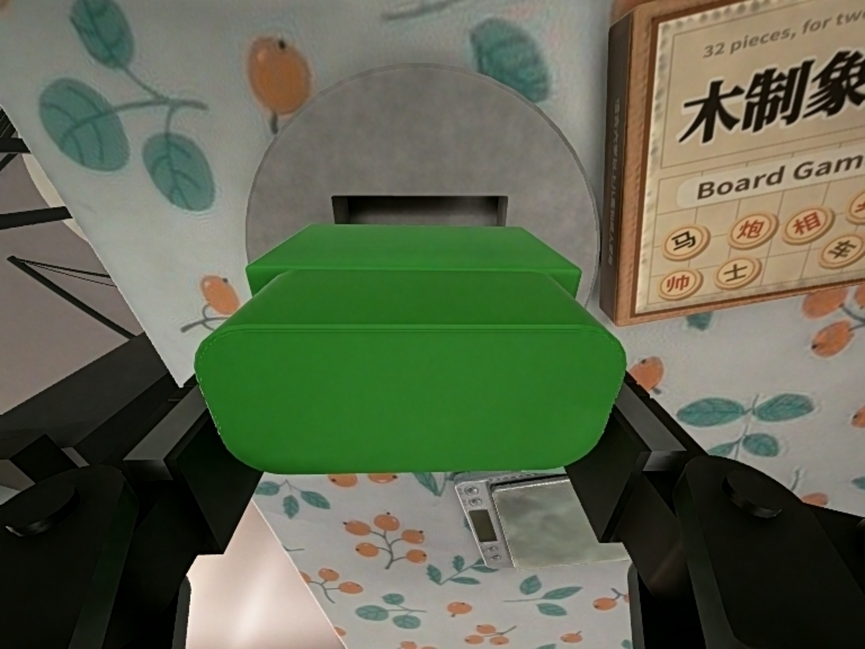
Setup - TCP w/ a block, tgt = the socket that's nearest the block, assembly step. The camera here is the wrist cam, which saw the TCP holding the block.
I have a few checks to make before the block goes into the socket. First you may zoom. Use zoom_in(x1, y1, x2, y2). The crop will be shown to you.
zoom_in(210, 120, 640, 550)
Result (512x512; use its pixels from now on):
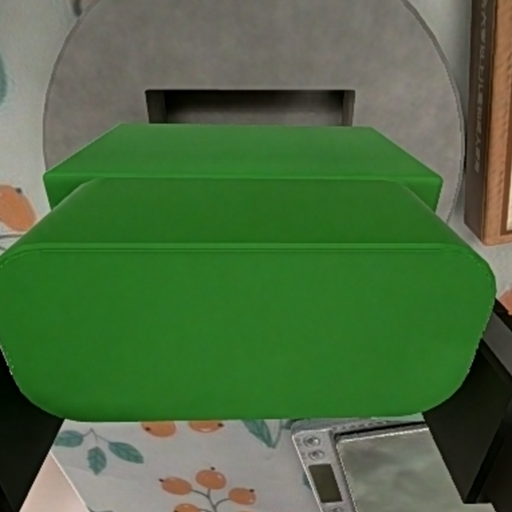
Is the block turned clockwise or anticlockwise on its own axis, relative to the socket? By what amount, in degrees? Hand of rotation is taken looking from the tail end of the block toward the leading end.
clockwise, 1.4°
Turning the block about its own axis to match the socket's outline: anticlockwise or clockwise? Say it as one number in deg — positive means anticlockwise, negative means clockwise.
1.4
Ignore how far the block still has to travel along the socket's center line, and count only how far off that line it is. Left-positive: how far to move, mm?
1.3 mm
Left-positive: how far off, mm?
-1.3 mm
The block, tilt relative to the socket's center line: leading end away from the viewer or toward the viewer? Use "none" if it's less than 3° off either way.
none
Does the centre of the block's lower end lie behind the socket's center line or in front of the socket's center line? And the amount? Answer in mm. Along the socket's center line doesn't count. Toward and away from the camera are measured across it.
behind, 3.6 mm
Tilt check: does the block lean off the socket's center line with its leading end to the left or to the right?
left
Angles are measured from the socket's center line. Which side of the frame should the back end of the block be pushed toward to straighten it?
Left
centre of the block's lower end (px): (247, 240)
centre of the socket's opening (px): (251, 191)
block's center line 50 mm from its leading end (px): (247, 381)
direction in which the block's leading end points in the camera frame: [-0.04, -0.47, 0.88]
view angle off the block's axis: 27.7°
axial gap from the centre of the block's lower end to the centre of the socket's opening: 29.6 mm
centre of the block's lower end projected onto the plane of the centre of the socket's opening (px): (253, 201)
